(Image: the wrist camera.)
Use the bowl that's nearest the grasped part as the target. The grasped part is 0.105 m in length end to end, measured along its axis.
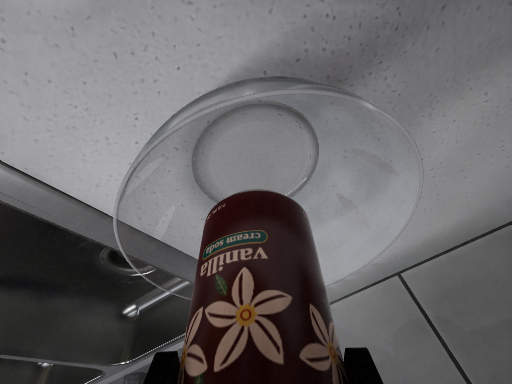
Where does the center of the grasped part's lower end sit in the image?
(256, 218)

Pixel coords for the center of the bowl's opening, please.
(276, 237)

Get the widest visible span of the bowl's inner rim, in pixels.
309 px

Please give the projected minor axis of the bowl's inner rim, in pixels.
201 px

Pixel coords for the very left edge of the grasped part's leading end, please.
(217, 223)

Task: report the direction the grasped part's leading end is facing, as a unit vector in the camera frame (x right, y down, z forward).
[-0.02, -0.67, 0.74]

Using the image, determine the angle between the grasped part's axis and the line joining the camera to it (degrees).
48 deg

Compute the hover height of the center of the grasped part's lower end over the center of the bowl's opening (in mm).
6.6 mm

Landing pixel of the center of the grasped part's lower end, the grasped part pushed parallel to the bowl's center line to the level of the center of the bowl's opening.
(255, 209)

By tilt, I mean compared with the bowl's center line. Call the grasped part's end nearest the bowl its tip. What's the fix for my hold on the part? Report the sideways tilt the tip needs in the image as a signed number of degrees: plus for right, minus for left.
-8°

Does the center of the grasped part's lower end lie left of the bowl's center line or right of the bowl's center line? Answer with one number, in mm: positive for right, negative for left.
-9.1

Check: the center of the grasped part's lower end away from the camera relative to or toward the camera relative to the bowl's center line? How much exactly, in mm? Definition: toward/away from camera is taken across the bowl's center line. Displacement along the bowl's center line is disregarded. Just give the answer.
Toward, 31.8 mm

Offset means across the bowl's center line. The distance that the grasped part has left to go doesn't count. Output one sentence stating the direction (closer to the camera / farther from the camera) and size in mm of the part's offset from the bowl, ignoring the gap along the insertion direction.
The part is 31.8 mm closer to the camera.
